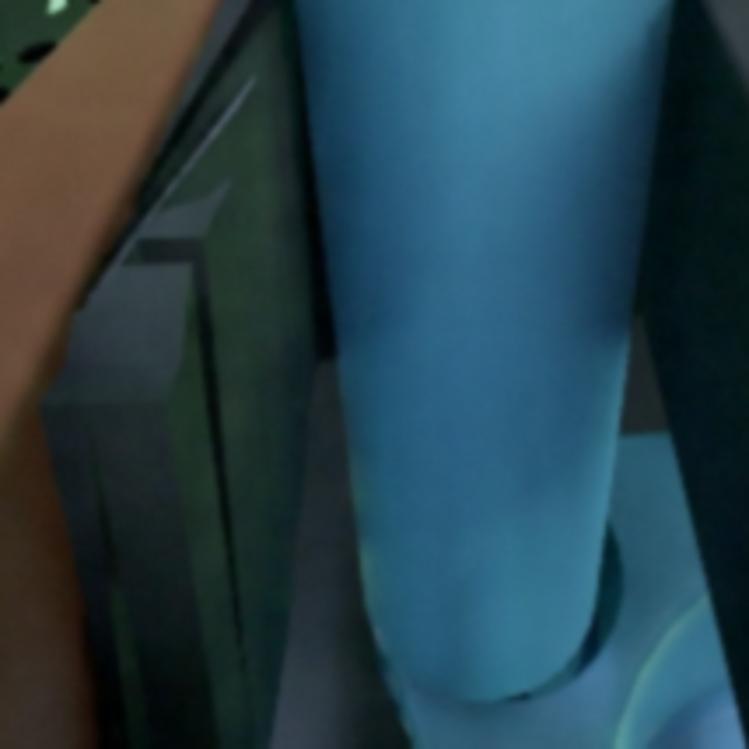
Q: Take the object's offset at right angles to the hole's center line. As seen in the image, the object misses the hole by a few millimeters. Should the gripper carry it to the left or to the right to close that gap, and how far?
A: To the right, 1.9 mm

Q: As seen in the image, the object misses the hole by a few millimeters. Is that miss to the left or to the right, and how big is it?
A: To the left, 1.9 mm

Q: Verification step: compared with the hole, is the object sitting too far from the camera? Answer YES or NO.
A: NO

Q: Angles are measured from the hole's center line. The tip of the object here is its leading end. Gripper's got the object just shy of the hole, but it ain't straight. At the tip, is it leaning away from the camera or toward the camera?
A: Toward

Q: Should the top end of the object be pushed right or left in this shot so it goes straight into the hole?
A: Right.

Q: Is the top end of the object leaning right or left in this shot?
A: Left.

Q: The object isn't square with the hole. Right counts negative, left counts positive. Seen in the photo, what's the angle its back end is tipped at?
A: 2.6°
